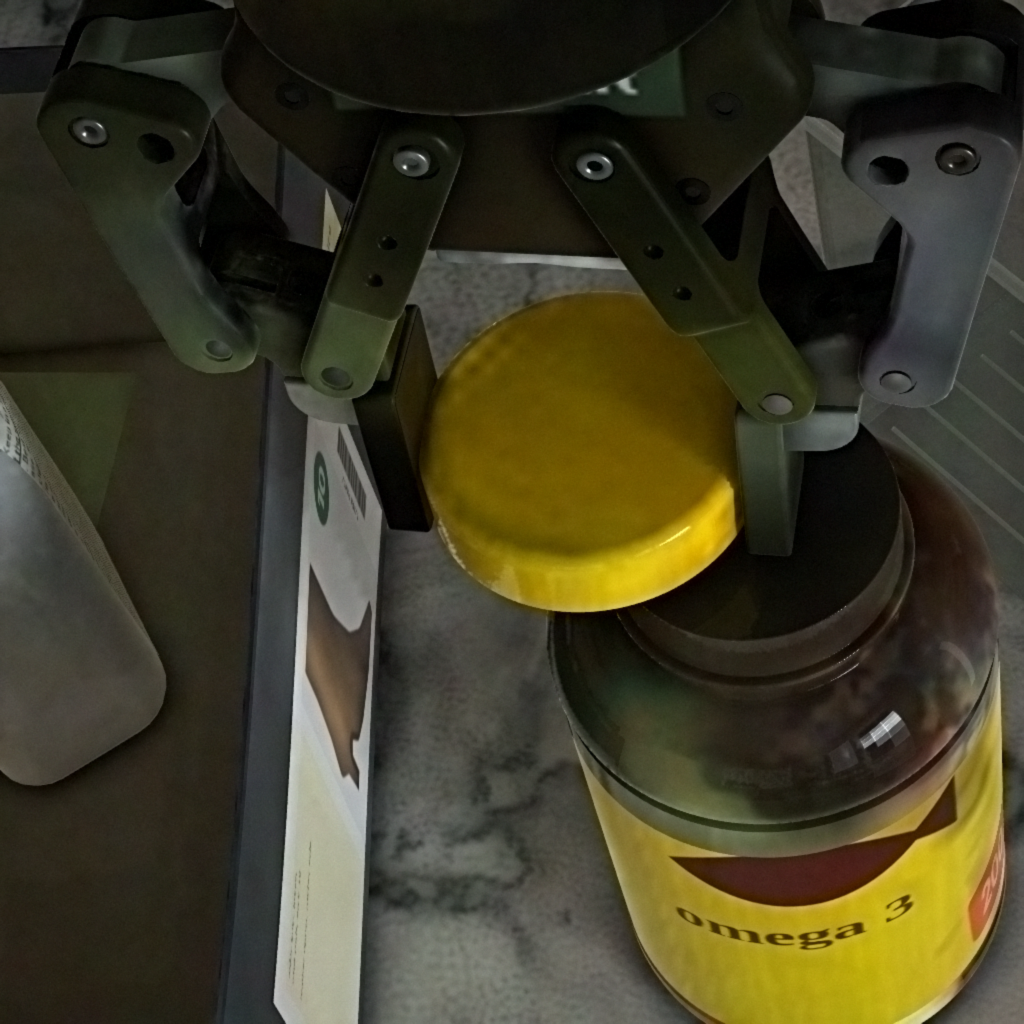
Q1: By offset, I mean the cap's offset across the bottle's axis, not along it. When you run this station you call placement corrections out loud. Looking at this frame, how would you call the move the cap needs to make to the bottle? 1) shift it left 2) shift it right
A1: 2
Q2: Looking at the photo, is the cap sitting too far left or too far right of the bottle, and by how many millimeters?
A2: Too far left, 24.4 mm
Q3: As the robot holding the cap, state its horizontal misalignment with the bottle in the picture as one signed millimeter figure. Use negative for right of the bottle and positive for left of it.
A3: +24.4 mm
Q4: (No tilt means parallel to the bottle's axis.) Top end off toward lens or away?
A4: away
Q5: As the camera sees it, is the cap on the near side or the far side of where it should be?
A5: the far side
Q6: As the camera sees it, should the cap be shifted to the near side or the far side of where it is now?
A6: the near side
